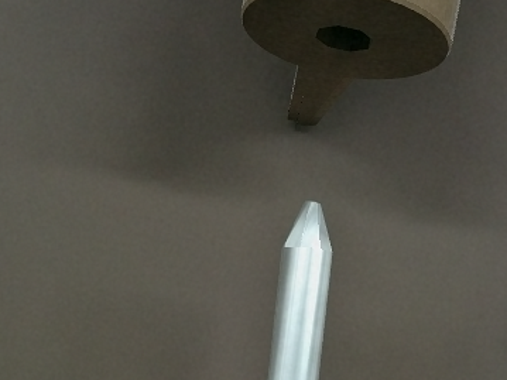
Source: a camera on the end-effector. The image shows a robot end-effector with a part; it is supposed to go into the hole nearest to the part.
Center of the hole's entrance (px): (344, 38)
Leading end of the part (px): (312, 202)
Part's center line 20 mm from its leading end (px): (297, 340)
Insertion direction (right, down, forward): [0.18, -0.98, -0.03]
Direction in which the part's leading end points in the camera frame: [0.11, -0.99, -0.04]
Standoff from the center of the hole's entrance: 23.8 mm
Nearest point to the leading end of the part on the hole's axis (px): (313, 203)
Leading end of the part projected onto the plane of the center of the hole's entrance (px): (342, 36)
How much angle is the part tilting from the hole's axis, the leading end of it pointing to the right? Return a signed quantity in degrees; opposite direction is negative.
-4
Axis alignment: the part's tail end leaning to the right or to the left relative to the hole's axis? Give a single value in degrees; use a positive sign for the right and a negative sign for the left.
4
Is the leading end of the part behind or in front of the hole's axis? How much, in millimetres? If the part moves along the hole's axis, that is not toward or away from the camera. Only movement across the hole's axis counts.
In front, 0.6 mm
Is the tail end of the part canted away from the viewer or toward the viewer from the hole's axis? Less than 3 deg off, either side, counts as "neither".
neither
